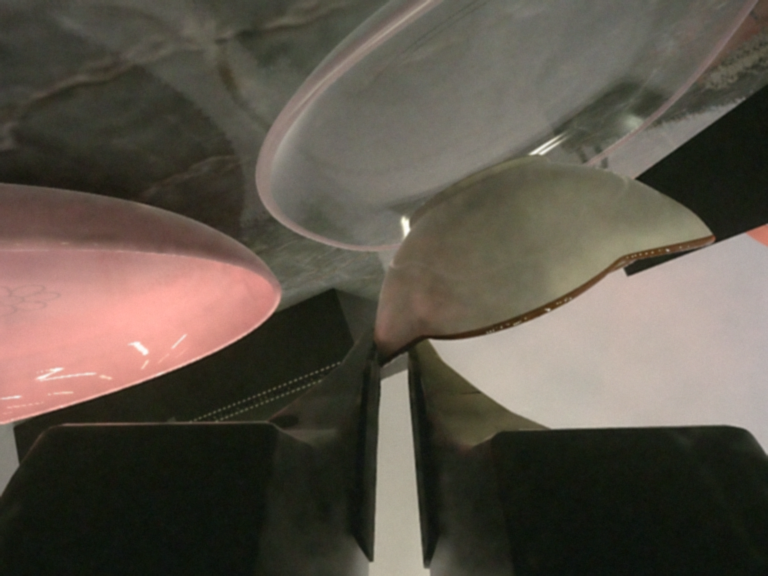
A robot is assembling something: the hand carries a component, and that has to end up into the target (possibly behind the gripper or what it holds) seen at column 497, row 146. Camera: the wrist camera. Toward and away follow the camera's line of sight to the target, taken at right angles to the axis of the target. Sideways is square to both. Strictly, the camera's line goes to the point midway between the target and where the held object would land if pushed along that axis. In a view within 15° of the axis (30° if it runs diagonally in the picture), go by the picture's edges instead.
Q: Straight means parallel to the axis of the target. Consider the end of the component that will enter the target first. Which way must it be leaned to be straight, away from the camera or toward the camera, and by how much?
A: Away from the camera, 4°
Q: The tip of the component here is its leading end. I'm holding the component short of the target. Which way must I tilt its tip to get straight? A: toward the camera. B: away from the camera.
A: B
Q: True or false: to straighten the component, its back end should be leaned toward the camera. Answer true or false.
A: true
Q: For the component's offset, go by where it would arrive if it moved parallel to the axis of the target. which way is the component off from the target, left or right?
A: left
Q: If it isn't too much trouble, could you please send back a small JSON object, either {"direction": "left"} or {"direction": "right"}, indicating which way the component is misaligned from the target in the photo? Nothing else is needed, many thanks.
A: {"direction": "left"}
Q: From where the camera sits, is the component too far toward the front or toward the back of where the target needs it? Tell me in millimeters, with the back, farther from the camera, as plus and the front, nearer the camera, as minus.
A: +5.3 mm
